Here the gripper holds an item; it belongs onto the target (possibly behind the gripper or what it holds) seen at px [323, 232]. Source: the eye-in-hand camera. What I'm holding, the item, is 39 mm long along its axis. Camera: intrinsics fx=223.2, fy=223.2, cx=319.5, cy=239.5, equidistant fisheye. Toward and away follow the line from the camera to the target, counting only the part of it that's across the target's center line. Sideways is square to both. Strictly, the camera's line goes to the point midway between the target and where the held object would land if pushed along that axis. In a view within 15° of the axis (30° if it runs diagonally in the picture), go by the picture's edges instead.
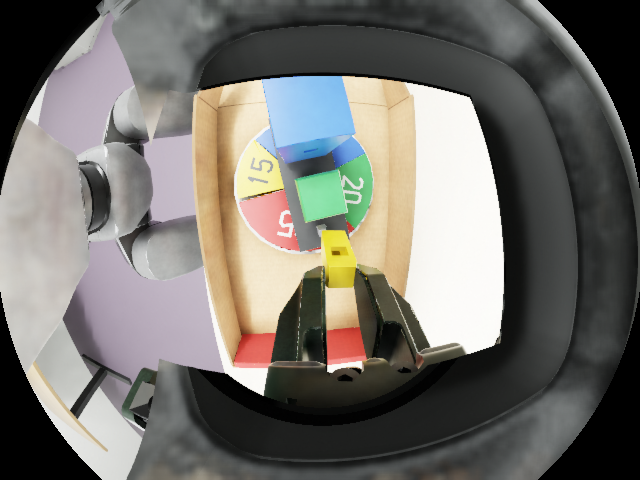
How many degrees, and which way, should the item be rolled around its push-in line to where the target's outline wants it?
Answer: 14° counterclockwise.
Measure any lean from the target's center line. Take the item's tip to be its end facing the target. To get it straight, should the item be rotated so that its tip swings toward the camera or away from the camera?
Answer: Away from the camera
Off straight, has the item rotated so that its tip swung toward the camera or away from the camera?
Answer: Toward the camera
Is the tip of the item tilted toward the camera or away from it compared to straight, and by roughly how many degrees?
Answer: Toward the camera, 7°
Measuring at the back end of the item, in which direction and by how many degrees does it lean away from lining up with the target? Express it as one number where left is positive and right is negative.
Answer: +7°
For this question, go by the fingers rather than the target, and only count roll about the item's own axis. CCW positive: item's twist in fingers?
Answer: -5°
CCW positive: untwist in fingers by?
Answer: +5°
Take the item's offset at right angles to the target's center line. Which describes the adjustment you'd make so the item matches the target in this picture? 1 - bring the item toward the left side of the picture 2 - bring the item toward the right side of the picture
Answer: 1
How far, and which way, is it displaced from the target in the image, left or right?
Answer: 2.6 mm right
